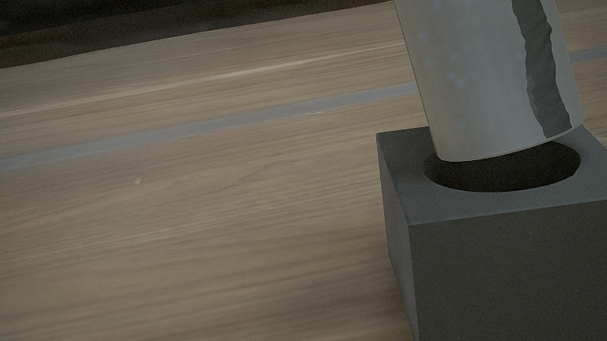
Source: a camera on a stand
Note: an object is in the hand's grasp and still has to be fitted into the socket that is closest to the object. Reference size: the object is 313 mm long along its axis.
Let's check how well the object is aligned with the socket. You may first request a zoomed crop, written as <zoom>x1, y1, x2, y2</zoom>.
<zoom>327, 0, 607, 280</zoom>
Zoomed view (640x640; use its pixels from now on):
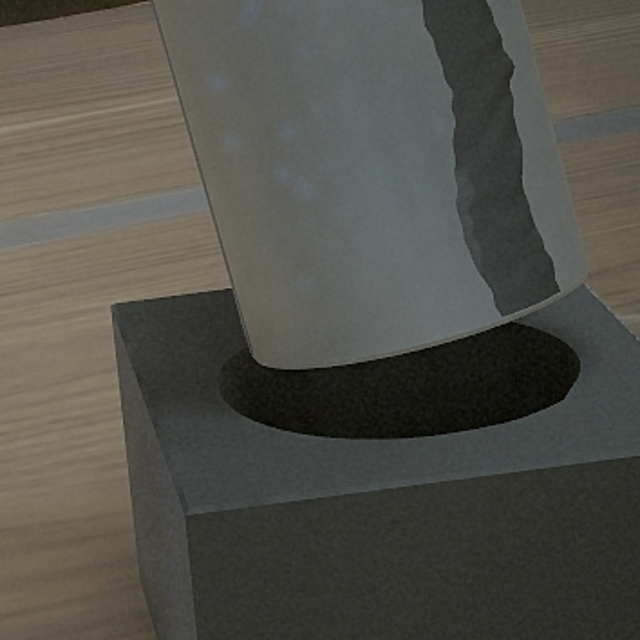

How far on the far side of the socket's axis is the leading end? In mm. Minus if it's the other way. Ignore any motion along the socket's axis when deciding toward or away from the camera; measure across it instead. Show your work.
Leading end at [416, 317], socket at [396, 372]
Gap along the axis ≈ 7.3 mm
Pushed straight in, it lands at [420, 369]
Its miss has a component of 1.6 px to the far side
Scale that way ≈ 2.61 px/mm
Offset = 1.6 / 2.61 = 0.6 mm
So: 0.6

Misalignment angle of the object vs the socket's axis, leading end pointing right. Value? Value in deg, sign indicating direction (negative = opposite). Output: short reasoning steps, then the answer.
Leading end at [416, 317]
30 mm back along its center line: [358, 100]
If it were straight, that would be at [403, 98]
The difference has a component of 45.1 px left
At about 7.86 px/mm, that's 45.1 / 7.86 = 5.7 mm
Its top leans asin(5.7 / 30) = 11° that way, so its leading end points right
So: 11

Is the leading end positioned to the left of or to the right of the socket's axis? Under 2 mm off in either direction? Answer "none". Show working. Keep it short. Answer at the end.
Leading end at [416, 317], socket at [396, 372]
Gap along the axis ≈ 7.3 mm
Pushed straight in, it lands at [420, 369]
Its miss has a component of 23.6 px right
Scale that way ≈ 7.62 px/mm
Offset = 23.6 / 7.62 = 3.1 mm
So: right

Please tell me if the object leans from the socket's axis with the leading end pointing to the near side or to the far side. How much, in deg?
near side, 8 degrees

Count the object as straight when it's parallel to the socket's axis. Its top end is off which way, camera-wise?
Away from the camera.
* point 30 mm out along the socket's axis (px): [382, 156]
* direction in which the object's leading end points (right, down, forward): [0.29, 0.94, 0.17]
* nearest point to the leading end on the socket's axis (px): [393, 321]
